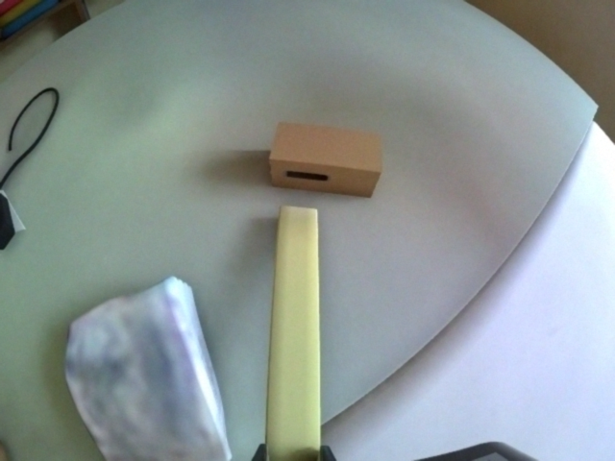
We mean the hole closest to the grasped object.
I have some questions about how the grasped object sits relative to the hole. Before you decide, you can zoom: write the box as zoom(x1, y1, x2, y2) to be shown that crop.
zoom(210, 160, 410, 360)
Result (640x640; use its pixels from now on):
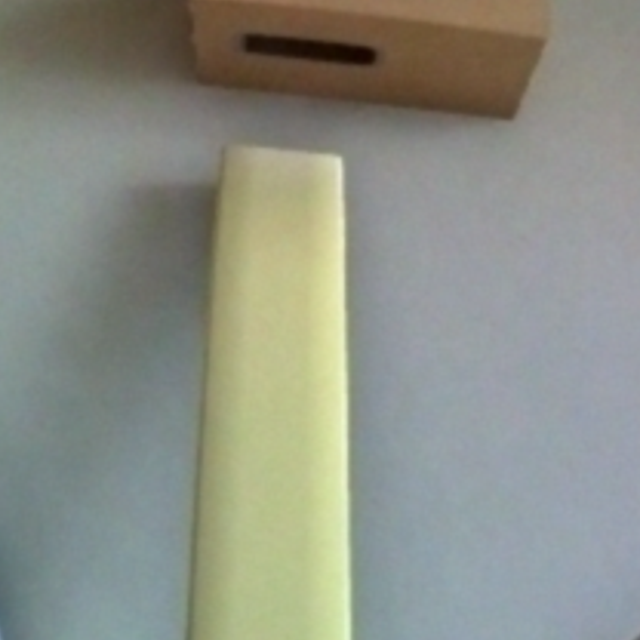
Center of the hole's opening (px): (307, 49)
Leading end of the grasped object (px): (281, 154)
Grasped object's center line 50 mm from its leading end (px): (275, 360)
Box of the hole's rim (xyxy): [238, 32, 378, 67]
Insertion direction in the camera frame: [0.11, -0.89, 0.44]
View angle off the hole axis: 53°
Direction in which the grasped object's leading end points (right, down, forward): [0.00, -0.80, 0.60]
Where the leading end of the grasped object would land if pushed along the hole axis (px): (292, 75)

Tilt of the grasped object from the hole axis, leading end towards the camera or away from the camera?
Away

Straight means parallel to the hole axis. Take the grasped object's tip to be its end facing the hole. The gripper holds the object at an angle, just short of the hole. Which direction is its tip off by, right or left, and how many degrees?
Left, 5 degrees

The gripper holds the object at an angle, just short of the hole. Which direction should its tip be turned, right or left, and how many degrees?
Right, 5 degrees

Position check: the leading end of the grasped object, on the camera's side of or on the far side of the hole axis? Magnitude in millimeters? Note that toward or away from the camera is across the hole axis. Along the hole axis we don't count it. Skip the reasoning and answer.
Far side, 10.3 mm

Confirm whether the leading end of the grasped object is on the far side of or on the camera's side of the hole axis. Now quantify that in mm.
Far side, 10.3 mm
